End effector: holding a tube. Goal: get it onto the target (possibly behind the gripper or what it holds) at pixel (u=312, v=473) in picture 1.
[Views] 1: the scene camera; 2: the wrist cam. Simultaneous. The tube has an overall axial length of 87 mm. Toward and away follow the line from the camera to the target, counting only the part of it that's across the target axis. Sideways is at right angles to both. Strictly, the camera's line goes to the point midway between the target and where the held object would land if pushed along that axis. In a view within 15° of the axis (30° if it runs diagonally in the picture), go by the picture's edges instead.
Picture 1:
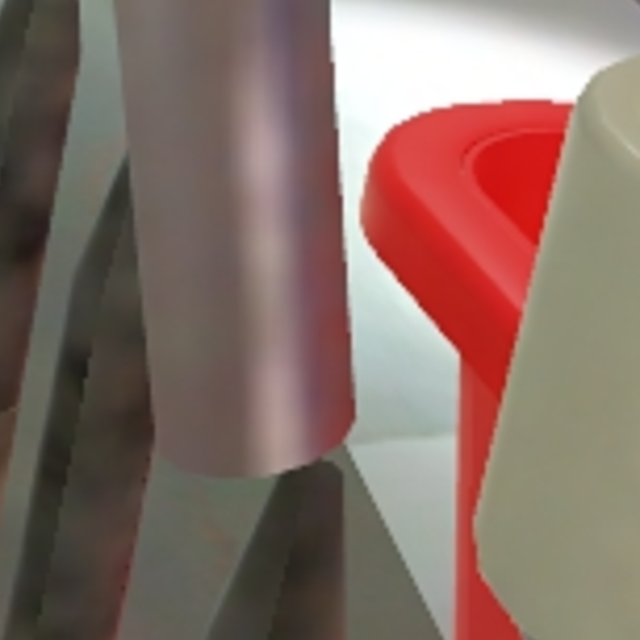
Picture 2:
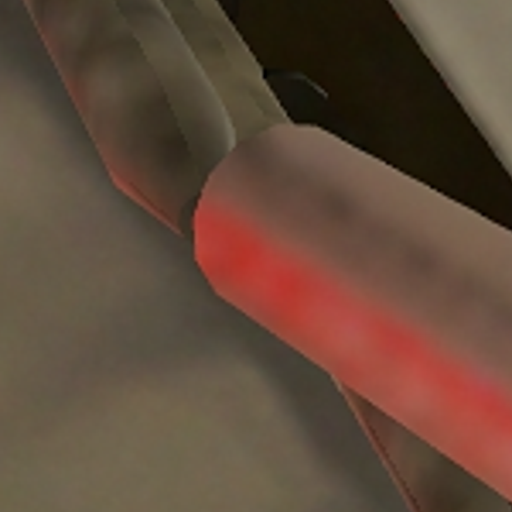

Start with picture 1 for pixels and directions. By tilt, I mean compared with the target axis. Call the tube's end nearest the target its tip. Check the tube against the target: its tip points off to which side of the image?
Right

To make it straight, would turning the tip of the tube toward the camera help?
Yes

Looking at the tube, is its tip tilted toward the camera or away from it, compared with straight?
away

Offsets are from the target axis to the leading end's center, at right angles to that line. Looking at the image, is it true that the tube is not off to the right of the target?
Yes
